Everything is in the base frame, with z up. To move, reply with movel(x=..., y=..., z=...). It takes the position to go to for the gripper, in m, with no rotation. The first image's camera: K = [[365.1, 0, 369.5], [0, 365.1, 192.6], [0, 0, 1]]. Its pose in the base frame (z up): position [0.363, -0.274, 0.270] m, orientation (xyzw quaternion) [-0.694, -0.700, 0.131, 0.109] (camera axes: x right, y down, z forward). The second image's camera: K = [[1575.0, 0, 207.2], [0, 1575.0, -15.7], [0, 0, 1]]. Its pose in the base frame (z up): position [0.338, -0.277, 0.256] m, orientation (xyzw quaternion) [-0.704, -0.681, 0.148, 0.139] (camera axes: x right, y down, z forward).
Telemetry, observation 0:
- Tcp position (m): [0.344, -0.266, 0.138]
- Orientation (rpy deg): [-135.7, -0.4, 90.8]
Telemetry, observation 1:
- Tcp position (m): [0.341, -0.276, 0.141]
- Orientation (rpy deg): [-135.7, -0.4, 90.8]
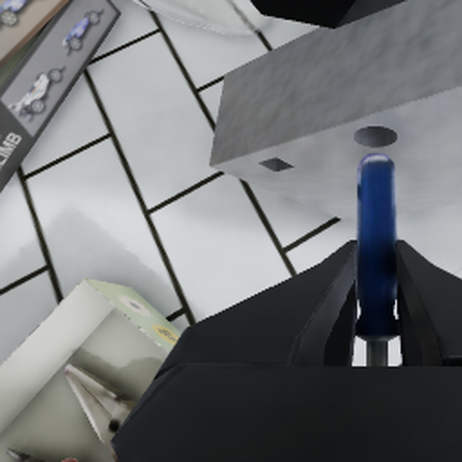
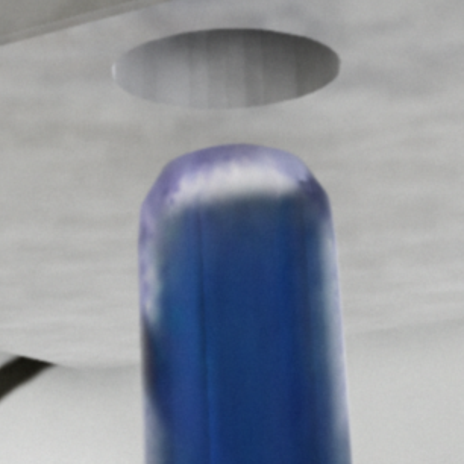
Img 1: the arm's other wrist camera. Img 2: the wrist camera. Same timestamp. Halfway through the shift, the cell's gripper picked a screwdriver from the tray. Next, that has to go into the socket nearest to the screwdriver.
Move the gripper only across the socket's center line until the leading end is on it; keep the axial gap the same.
movel(x=0.341, y=-0.276, z=0.150)
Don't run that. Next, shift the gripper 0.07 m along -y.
movel(x=0.341, y=-0.346, z=0.141)
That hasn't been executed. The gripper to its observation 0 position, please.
movel(x=0.344, y=-0.266, z=0.138)
